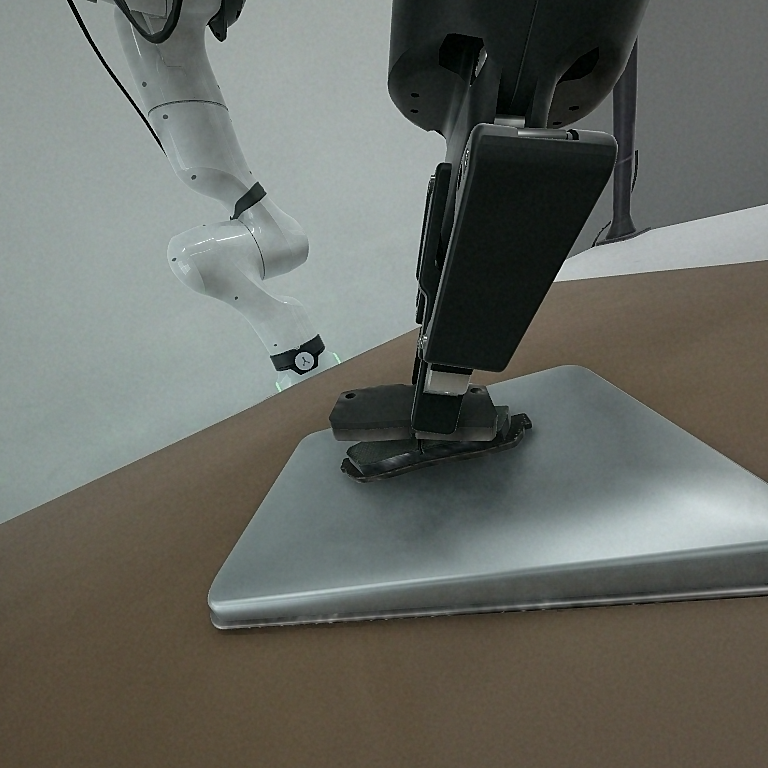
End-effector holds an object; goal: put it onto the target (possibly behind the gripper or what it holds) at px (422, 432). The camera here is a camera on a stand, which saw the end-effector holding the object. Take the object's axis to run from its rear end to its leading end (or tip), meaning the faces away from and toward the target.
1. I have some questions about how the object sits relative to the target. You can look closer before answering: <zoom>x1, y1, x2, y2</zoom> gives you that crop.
<zoom>290, 330, 580, 620</zoom>
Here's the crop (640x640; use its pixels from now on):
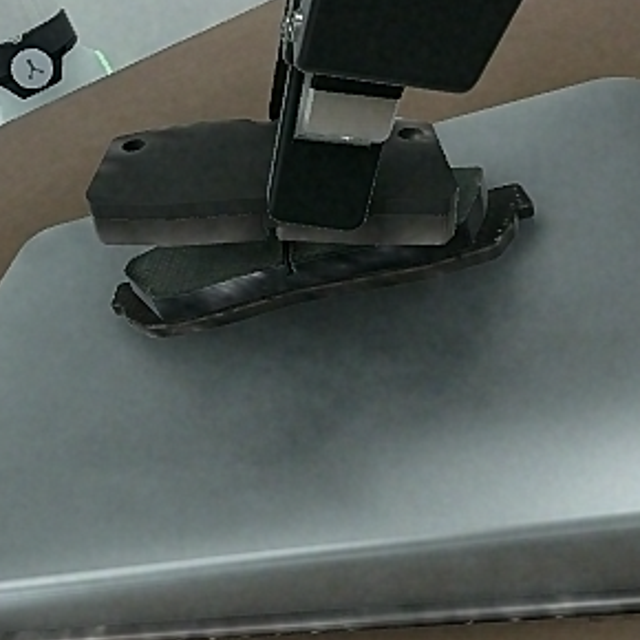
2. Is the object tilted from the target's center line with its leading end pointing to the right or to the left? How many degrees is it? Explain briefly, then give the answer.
Leading end at (266, 213)
10 mm back along its center line: (263, 181)
If it were straight, that would be at (254, 181)
The difference has a component of 8.8 px to the right
At about 4.01 px/mm, that's 8.8 / 4.01 = 2.2 mm
Its rear end leans asin(2.2 / 10) = 13° that way, so its leading end points to the left
Answer: left, 13°
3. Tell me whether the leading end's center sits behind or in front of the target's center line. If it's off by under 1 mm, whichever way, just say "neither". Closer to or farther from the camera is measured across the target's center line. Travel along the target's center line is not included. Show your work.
Leading end at (266, 213), target at (293, 225)
Gap along the axis ≈ 11.5 mm
Pushed straight on, it lands at (280, 249)
Its miss has a component of 17.6 px toward the viewer
Scale that way ≈ 2.16 px/mm
Offset = 17.6 / 2.16 = 8.1 mm
Answer: in front
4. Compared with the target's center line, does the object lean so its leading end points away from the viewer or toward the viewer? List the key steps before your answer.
Leading end at (266, 213)
10 mm back along its center line: (263, 181)
If it were straight, that would be at (254, 181)
The difference has a component of 1.9 px toward the viewer
At about 1.94 px/mm, that's 1.9 / 1.94 = 1.0 mm
Its rear end leans asin(1.0 / 10) = 6° that way, so its leading end points away from the viewer
Answer: away
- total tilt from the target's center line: 14°
